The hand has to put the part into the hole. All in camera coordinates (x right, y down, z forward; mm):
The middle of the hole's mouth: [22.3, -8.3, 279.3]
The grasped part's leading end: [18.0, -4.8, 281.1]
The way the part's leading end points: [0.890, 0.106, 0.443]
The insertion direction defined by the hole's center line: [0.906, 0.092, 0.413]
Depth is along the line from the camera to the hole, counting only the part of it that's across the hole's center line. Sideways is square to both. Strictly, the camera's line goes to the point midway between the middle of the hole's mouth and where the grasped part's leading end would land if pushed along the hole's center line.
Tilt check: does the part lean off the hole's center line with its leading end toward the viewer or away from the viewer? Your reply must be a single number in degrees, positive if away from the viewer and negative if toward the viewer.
2
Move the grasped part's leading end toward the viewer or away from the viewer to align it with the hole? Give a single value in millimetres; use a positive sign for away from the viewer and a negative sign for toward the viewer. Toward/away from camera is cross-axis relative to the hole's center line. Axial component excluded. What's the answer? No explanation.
-3.1
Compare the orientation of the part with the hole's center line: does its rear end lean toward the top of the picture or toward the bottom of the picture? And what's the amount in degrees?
1 degree up
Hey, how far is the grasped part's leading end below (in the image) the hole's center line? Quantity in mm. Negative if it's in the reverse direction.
4.1
